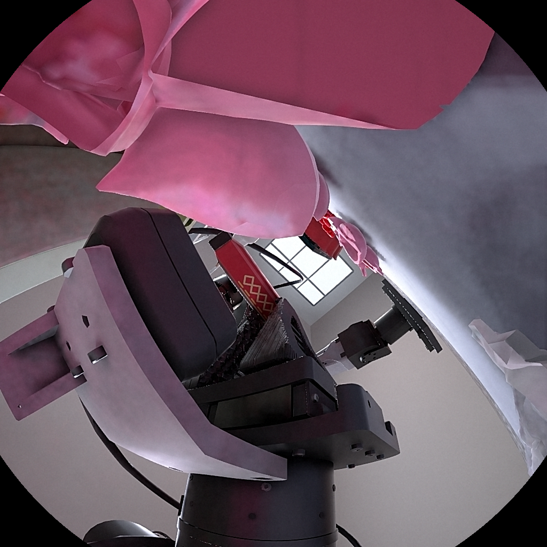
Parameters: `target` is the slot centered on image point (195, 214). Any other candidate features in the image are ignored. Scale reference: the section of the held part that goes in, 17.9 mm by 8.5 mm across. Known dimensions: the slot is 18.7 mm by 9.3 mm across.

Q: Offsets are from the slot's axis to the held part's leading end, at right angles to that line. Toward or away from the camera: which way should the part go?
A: Toward the camera
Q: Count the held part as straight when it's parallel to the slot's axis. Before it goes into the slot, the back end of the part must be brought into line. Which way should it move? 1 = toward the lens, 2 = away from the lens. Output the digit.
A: 1
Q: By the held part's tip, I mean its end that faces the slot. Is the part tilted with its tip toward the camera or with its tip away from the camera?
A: It's tilted 6.9° with its tip toward the camera.
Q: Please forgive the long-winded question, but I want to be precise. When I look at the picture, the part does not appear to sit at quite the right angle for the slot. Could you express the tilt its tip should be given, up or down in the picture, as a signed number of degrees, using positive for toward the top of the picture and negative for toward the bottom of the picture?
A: -11.7°
